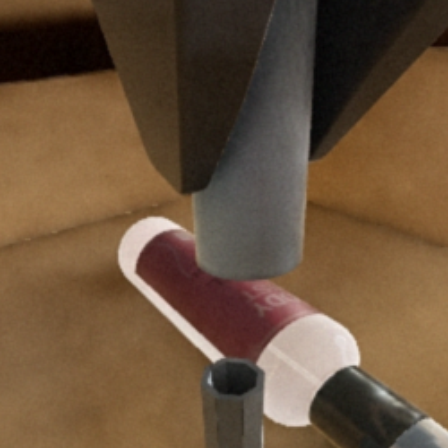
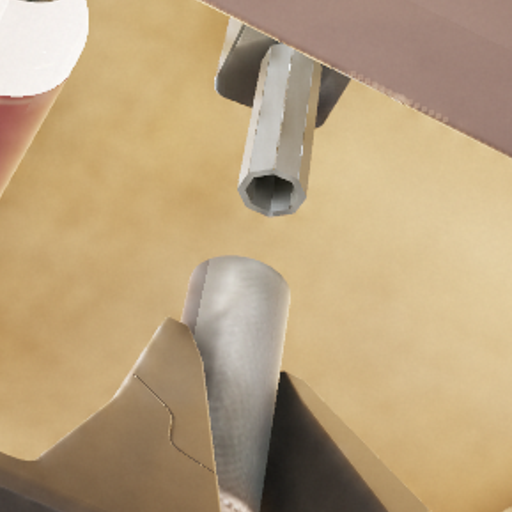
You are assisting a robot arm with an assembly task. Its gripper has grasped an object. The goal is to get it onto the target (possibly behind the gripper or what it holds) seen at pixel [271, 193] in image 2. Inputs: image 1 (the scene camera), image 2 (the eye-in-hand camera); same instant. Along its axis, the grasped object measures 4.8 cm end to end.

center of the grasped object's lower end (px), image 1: (248, 255)
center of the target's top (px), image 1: (232, 377)
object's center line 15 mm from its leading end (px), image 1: (247, 160)
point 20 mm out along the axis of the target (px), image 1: (230, 289)
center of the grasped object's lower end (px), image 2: (239, 289)
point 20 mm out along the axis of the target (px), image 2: (259, 274)
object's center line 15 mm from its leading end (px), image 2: (226, 364)
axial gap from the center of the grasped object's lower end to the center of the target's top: 25.4 mm
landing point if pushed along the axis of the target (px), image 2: (257, 184)
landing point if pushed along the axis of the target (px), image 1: (247, 372)
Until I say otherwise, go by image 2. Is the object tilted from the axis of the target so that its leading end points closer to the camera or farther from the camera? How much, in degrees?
1 degree closer
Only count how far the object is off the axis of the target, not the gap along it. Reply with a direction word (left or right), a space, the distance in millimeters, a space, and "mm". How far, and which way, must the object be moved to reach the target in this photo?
right 2.8 mm
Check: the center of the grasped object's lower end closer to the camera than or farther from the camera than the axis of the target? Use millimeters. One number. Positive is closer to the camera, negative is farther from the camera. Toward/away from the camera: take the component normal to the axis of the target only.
+1.7
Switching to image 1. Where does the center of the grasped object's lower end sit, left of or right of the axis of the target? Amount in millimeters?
2.9 mm right
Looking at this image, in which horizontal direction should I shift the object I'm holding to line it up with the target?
To the left.
